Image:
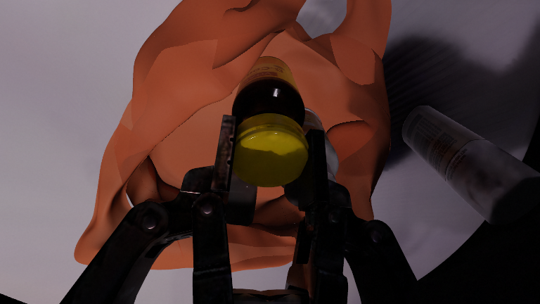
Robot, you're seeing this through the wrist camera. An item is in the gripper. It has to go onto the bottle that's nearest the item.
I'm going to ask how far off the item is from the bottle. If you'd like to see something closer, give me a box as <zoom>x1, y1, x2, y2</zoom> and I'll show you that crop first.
<zoom>210, 80, 320, 190</zoom>
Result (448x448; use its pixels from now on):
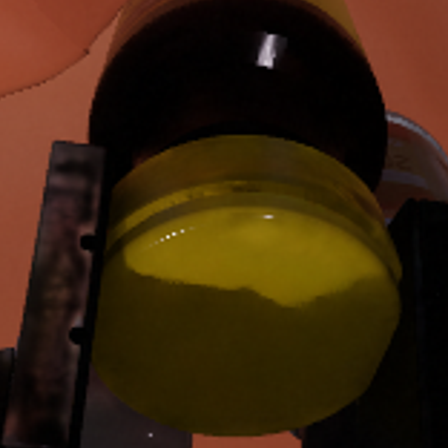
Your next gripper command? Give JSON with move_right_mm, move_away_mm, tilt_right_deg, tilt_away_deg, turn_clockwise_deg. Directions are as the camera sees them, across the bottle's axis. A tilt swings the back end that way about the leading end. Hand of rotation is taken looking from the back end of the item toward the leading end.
{"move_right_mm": 0.4, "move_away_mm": -0.3, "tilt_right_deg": -1, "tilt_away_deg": -9, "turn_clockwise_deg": 0}
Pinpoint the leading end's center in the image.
(238, 263)
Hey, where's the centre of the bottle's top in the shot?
(240, 225)
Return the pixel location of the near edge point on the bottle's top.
(237, 119)
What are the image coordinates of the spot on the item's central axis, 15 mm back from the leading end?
(244, 344)
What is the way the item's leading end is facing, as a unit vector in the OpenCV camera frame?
[-0.05, -0.67, 0.74]
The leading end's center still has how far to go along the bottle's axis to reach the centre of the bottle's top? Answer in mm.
9.9 mm
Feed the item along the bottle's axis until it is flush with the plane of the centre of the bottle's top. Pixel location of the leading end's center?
(237, 227)
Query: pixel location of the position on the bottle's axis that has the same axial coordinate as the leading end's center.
(241, 261)
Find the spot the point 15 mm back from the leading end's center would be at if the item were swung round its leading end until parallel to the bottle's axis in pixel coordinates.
(240, 329)
